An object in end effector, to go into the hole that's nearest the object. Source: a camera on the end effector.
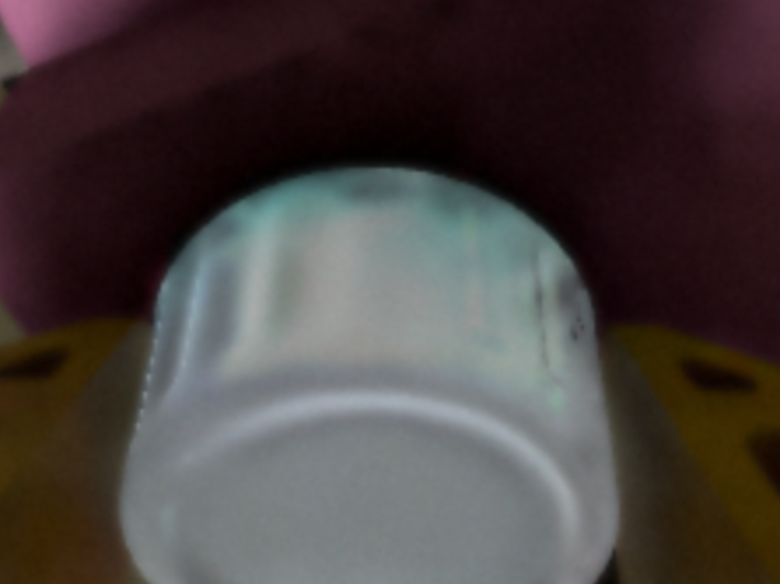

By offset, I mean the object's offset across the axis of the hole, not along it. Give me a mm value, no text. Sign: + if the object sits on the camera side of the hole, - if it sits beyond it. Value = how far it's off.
3.3

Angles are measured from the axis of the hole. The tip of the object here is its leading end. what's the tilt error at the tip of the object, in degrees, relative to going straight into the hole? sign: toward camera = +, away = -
+4°

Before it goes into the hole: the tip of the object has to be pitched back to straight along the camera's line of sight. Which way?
Away from the lens

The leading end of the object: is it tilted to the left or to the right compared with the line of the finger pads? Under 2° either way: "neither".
neither

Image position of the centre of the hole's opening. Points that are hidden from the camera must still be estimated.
[368, 348]

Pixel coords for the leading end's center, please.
[374, 343]

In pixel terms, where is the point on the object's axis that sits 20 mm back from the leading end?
[369, 512]

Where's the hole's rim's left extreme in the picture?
[140, 341]

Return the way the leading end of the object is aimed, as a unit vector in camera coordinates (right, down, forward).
[0.01, -0.48, 0.88]

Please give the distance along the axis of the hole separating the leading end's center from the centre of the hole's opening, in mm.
3.0 mm

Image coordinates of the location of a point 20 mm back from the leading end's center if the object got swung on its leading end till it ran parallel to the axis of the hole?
[369, 501]

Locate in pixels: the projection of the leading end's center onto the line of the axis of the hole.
[367, 367]

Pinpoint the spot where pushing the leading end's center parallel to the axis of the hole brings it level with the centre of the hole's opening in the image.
[374, 324]
